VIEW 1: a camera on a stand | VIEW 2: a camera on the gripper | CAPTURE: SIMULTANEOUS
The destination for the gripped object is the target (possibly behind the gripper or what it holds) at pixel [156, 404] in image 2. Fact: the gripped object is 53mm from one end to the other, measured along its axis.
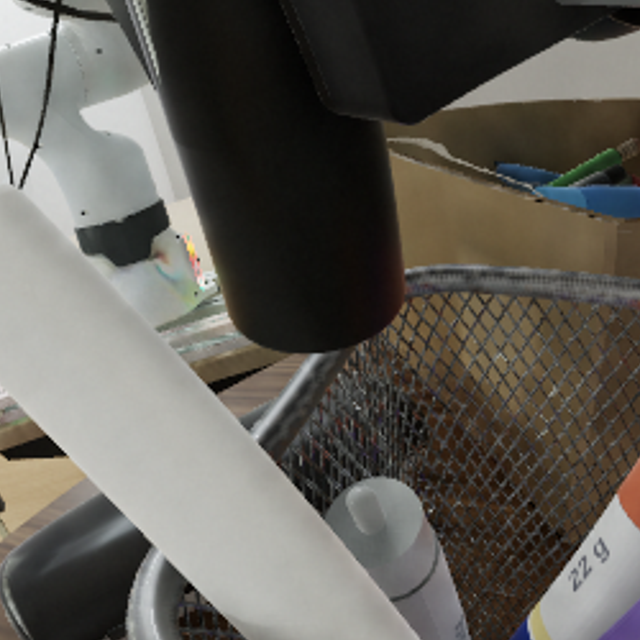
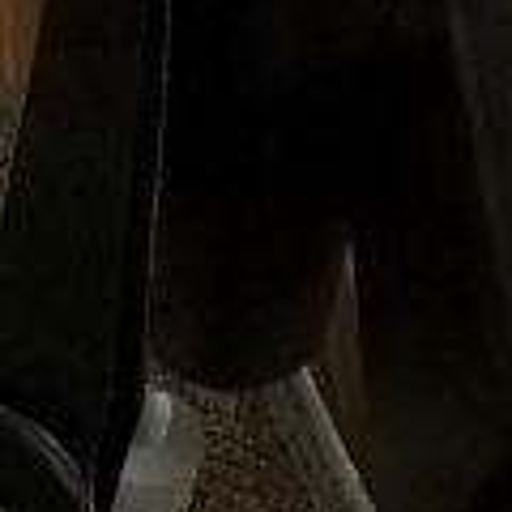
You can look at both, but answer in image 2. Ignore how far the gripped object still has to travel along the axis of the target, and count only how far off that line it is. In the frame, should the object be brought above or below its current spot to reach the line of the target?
Below
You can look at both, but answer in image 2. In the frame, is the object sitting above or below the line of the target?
Above
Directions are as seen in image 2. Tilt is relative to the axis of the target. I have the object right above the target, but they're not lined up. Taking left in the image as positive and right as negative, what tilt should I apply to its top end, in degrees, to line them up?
-12°
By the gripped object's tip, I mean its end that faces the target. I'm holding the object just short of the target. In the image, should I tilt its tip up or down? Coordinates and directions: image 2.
Up
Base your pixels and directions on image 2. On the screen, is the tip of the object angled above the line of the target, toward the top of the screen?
No
